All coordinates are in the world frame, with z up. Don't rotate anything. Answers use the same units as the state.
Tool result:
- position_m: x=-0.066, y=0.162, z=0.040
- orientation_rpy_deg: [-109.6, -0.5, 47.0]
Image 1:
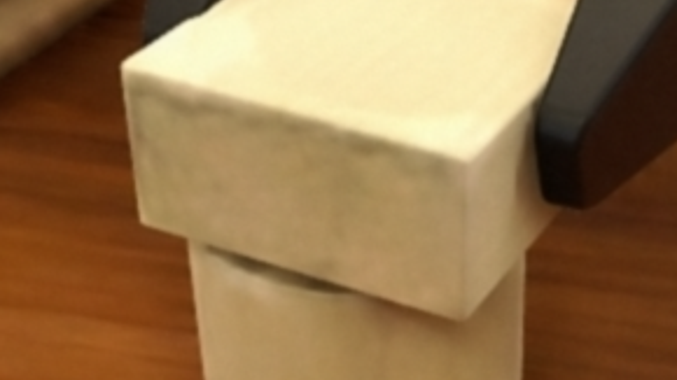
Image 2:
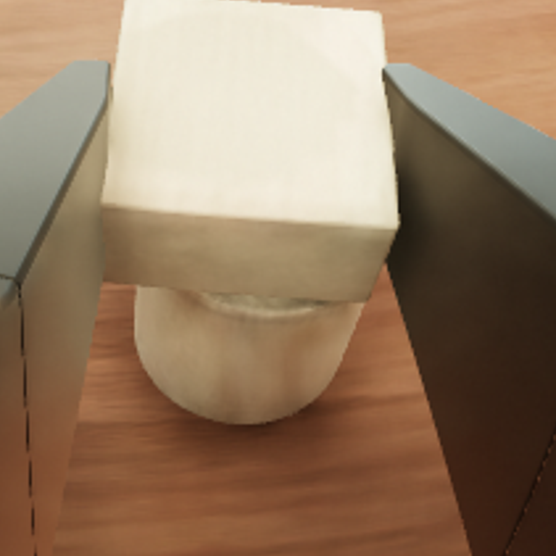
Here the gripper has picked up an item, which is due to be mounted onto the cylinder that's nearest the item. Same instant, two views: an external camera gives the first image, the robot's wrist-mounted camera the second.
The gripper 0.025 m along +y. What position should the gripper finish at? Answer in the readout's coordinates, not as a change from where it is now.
x=-0.066, y=0.187, z=0.040

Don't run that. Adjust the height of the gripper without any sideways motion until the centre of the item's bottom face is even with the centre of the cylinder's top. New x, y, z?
x=-0.066, y=0.162, z=0.038
